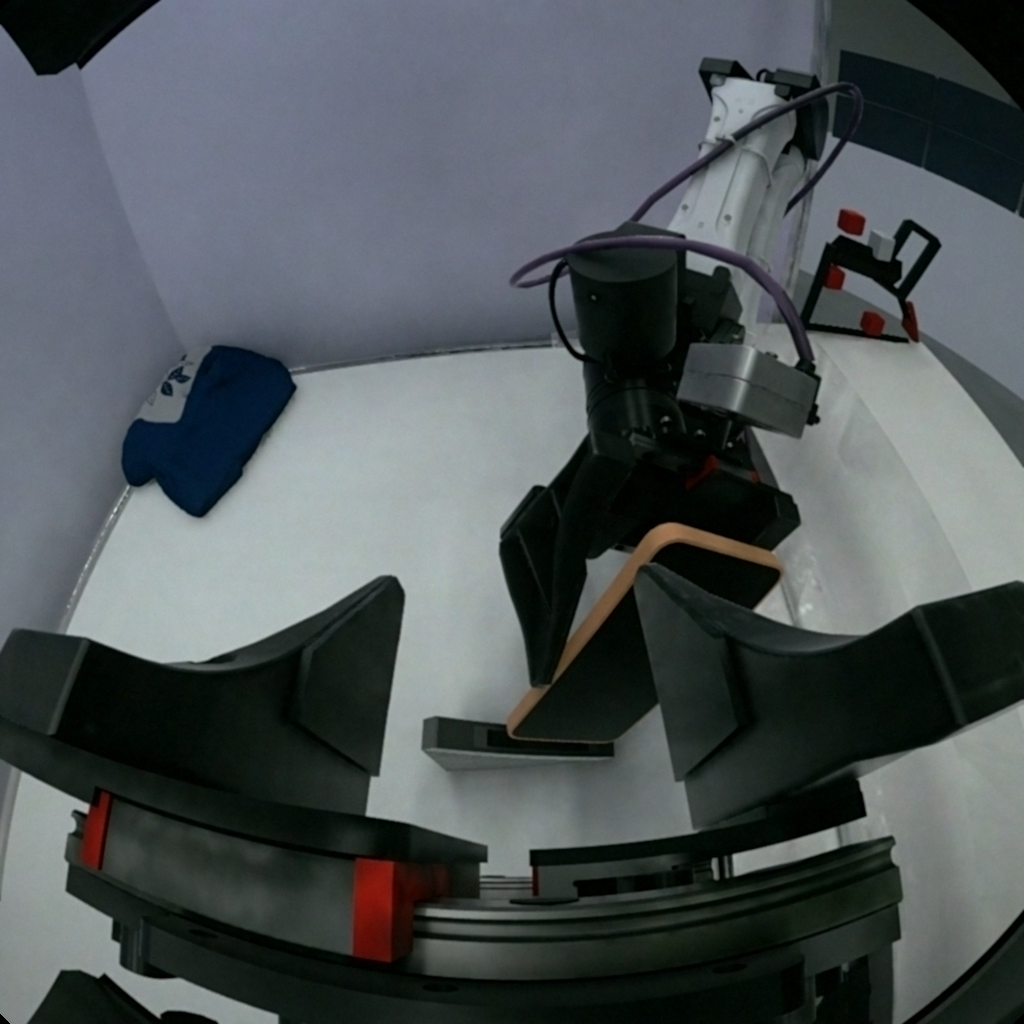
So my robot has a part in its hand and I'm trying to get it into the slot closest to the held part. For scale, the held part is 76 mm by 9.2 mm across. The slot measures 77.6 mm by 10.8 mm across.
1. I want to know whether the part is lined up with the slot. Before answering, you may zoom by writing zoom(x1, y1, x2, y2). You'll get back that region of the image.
zoom(370, 380, 870, 880)
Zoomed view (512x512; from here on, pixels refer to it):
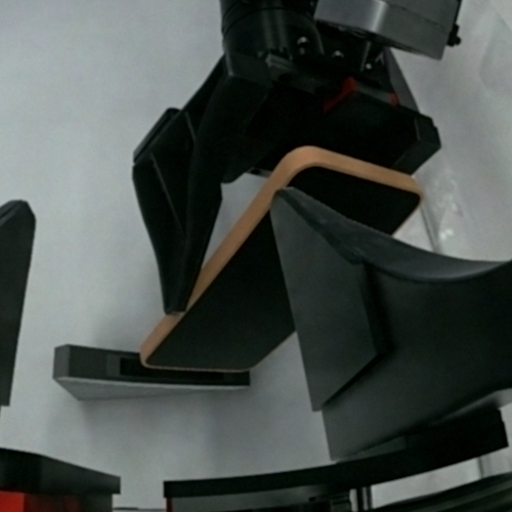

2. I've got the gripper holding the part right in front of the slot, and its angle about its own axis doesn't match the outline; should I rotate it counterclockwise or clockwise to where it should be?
Rotate it 2° counterclockwise.

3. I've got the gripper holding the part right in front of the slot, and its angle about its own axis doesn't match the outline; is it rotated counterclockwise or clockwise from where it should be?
It's rotated 2° clockwise from where it should be.

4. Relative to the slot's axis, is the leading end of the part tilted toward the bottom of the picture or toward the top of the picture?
Down

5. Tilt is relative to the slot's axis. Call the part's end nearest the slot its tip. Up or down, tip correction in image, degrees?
Up 21°

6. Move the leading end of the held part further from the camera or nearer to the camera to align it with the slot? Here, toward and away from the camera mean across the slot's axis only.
Further

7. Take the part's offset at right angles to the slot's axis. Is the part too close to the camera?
Yes.
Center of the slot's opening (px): [175, 370]
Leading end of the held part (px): [195, 363]
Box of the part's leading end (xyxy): [142, 353, 244, 372]
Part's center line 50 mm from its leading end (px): [238, 320]
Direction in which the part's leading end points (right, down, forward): [-0.38, 0.75, 0.54]
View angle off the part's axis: 39°
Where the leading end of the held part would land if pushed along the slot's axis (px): [172, 368]
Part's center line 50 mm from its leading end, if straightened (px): [252, 352]
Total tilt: 21°
